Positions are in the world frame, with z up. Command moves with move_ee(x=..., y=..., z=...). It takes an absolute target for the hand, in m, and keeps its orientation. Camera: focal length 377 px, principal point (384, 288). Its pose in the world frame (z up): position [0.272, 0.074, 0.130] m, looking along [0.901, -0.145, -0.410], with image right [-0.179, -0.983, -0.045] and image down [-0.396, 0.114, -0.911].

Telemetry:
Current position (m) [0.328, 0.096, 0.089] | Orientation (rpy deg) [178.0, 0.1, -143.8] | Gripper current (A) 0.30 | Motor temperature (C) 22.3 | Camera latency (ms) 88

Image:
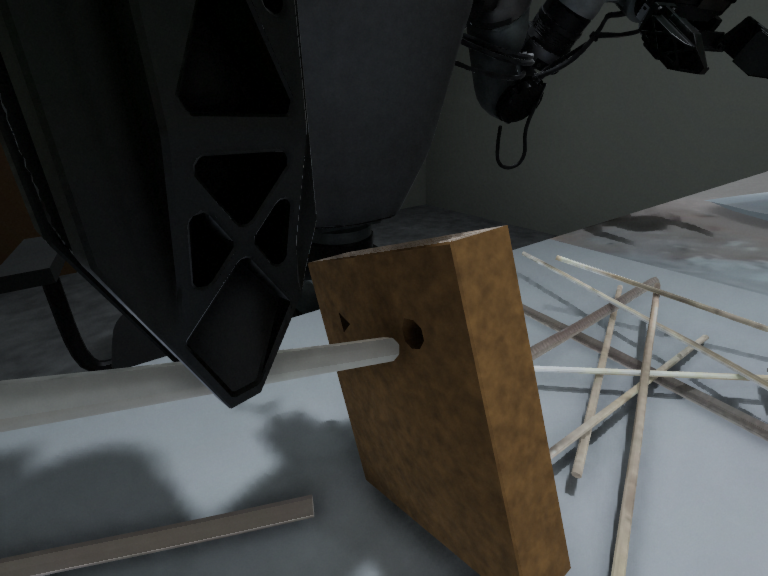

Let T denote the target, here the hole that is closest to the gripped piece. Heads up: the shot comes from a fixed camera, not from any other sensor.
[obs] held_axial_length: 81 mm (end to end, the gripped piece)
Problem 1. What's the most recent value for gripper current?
0.30 A
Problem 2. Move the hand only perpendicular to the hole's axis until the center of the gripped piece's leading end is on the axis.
move_ee(x=0.321, y=0.093, z=0.096)
